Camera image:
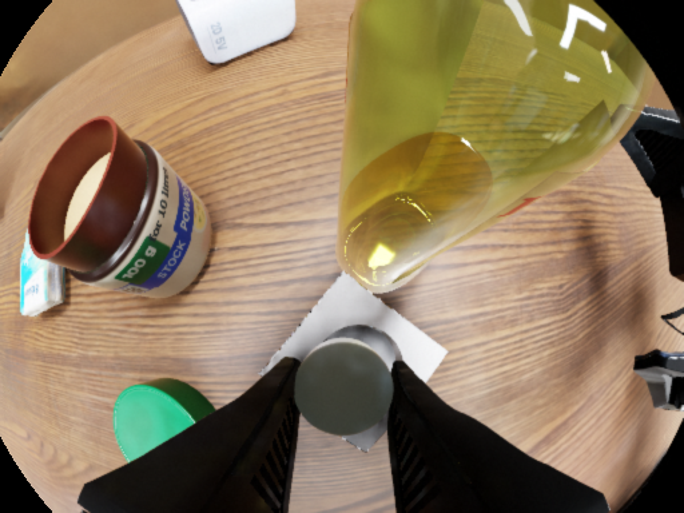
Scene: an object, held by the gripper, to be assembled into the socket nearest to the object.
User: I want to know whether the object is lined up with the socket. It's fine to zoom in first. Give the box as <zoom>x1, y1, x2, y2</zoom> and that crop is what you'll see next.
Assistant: <zoom>240, 273, 480, 513</zoom>
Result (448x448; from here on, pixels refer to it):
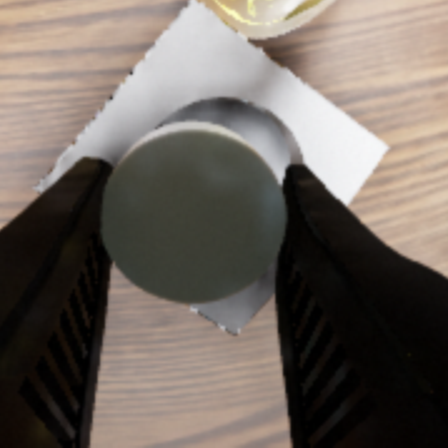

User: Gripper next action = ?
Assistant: Shift the object 6.6 mm right and 3.7 mm up in the image. Then push it straight in.
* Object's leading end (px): [192, 198]
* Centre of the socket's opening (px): [222, 180]
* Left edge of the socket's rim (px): [136, 180]
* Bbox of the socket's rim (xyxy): [136, 97, 305, 258]
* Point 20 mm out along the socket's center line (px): [231, 199]
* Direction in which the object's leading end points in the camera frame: [0.00, 0.25, 0.97]

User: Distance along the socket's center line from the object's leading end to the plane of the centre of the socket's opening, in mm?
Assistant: Hard to tell from nearly end-on: about 0 to 8 mm. A look from the side would help.
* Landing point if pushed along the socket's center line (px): [192, 196]
